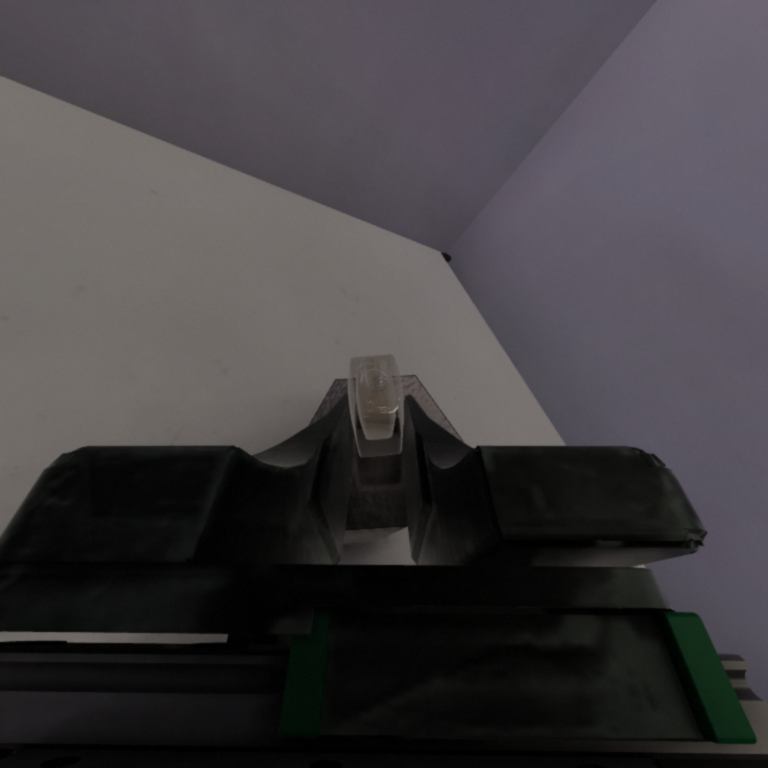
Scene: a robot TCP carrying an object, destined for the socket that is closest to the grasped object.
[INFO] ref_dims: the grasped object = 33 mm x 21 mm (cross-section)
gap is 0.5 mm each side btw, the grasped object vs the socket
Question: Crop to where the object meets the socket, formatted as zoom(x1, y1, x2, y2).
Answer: zoom(280, 350, 460, 530)
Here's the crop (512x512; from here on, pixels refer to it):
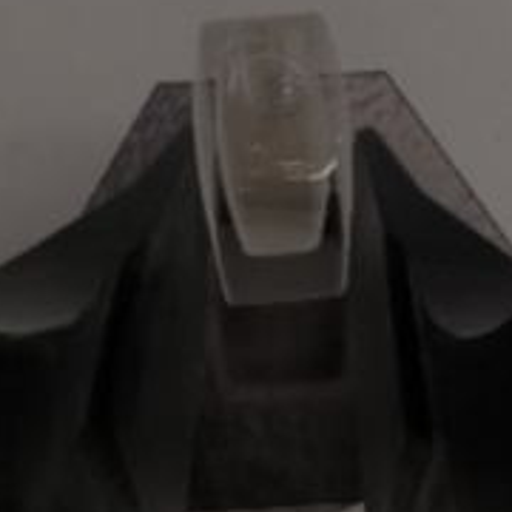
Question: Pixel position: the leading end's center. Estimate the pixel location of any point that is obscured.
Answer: (277, 209)
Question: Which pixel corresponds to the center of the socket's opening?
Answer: (282, 276)
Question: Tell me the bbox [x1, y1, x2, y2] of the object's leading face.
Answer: [210, 119, 352, 310]
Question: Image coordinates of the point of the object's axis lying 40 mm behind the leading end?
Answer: (267, 73)
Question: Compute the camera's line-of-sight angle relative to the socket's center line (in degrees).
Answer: 7°
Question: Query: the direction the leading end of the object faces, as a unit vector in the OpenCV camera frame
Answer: [0.02, 0.54, 0.84]
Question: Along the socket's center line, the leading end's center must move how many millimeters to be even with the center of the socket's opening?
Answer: Unclear from nearly end-on: about 2 to 19 mm. A look from the side would help.
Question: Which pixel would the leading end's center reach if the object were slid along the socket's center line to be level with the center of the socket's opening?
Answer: (277, 214)
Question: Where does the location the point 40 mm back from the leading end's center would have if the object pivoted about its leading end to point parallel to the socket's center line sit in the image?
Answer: (275, 150)
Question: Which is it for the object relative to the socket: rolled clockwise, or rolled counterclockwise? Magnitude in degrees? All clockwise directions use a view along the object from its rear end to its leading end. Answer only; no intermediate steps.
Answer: counterclockwise, 2°
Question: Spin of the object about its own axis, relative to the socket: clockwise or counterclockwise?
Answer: counterclockwise
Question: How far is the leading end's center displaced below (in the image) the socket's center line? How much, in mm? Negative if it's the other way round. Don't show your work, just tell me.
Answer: -11
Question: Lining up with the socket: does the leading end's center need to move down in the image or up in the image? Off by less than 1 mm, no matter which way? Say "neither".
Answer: down
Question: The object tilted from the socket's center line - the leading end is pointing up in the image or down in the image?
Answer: down
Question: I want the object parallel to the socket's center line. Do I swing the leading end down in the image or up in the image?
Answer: up
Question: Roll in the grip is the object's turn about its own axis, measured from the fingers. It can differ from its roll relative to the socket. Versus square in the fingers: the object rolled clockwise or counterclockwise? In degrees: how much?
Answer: counterclockwise, 6°
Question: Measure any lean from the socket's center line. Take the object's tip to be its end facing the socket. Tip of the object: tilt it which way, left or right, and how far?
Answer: 2° to the left
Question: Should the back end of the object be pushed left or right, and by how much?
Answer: Right, 2°
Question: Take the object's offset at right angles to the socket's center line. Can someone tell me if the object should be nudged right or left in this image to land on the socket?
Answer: It should be nudged right.
